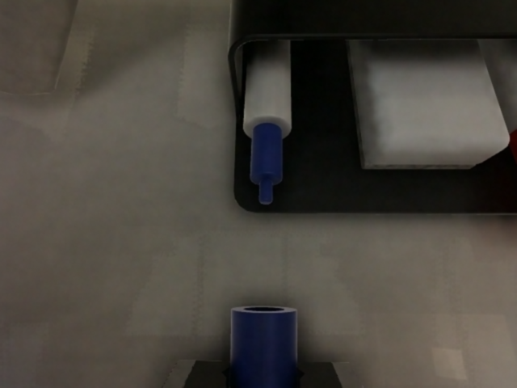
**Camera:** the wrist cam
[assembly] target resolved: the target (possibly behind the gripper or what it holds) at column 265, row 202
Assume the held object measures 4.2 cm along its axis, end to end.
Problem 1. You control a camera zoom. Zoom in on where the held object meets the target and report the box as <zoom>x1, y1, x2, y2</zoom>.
<zoom>90, 128, 350, 388</zoom>
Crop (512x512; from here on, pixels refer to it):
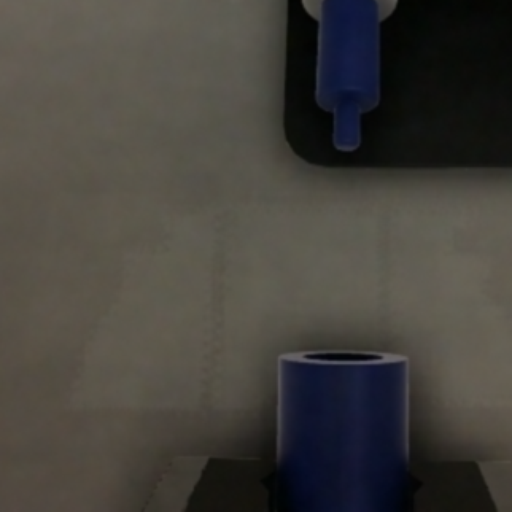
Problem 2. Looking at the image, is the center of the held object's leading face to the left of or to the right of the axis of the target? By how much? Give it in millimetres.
0.3 mm left
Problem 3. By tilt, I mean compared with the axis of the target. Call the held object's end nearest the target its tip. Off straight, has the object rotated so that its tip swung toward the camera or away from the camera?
Toward the camera
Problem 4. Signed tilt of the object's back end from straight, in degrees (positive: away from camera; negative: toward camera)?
+3°
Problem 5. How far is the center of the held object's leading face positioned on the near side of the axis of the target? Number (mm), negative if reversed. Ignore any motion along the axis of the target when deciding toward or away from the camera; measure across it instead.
0.0
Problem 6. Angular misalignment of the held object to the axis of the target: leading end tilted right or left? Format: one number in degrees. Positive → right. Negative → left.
0
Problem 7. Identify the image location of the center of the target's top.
(346, 147)
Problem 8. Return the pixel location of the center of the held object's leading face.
(343, 356)
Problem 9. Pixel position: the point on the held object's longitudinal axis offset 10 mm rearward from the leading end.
(342, 432)
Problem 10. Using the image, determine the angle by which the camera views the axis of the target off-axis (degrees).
72
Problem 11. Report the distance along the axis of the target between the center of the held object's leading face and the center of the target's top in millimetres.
32.4 mm
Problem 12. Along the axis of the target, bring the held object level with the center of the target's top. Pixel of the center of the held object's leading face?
(344, 147)
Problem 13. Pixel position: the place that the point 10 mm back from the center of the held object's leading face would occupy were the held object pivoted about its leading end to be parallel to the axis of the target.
(342, 433)
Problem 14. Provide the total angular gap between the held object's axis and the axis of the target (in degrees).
3
